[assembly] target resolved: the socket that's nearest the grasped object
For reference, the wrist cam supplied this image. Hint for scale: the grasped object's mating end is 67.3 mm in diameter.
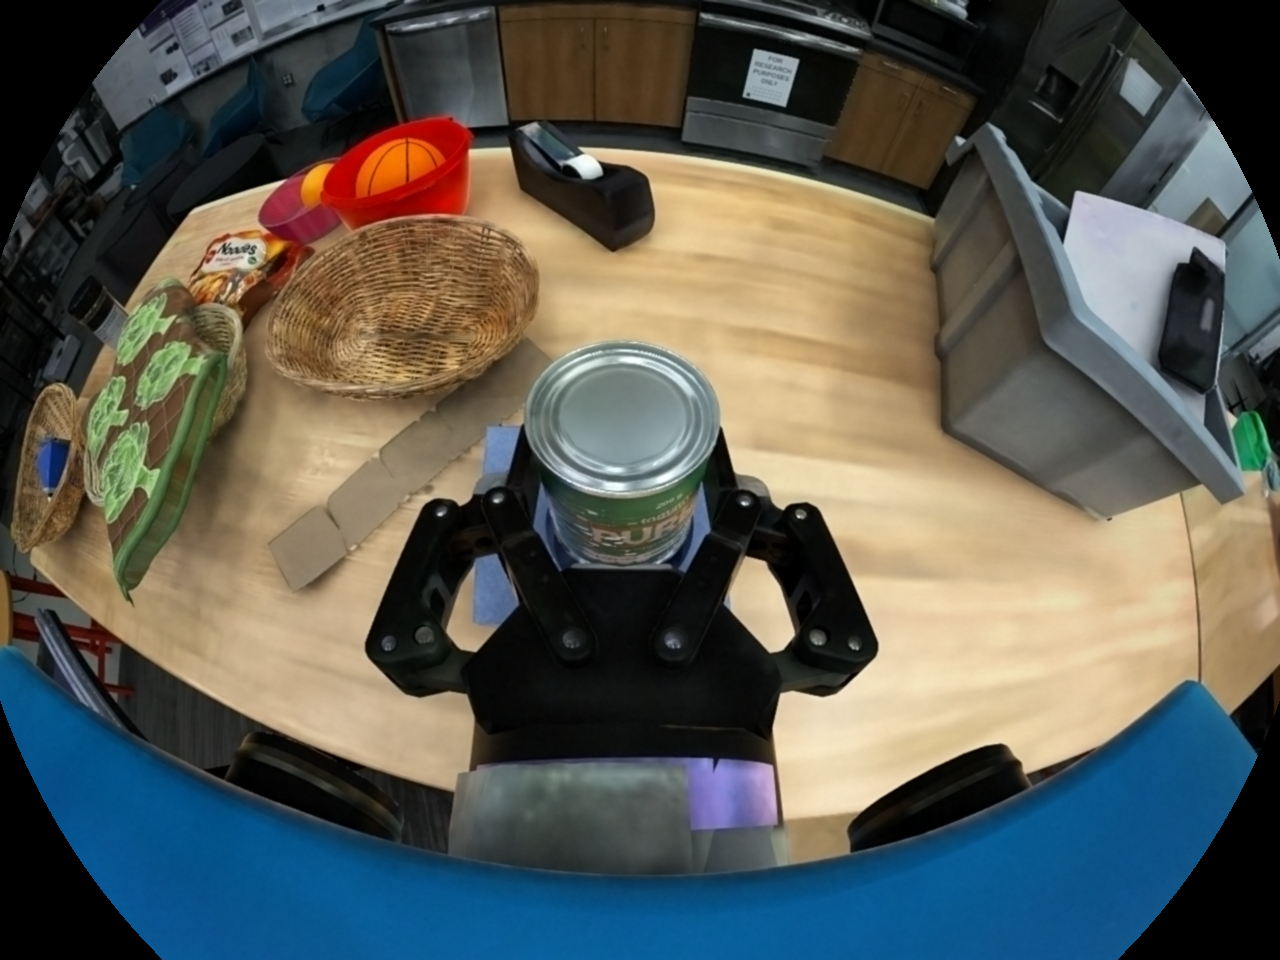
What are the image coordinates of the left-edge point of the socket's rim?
[545, 518]
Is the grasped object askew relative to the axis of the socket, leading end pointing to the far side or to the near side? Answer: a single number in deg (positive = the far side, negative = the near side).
-10
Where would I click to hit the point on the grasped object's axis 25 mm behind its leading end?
[621, 482]
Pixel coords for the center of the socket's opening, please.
[619, 522]
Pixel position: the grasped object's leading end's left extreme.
[551, 505]
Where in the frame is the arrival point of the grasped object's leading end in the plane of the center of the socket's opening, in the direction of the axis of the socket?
[621, 512]
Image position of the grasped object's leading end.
[621, 508]
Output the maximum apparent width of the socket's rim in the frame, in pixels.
148
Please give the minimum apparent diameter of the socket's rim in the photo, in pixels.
142
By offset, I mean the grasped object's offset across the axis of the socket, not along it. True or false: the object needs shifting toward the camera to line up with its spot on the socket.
True
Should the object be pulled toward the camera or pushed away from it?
pulled
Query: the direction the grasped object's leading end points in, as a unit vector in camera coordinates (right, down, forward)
[-0.04, 0.51, 0.86]
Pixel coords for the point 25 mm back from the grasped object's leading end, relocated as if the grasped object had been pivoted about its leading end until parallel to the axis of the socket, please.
[622, 491]
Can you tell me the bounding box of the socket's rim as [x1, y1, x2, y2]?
[545, 453, 693, 596]
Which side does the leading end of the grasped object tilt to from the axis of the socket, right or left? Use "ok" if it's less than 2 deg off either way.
ok
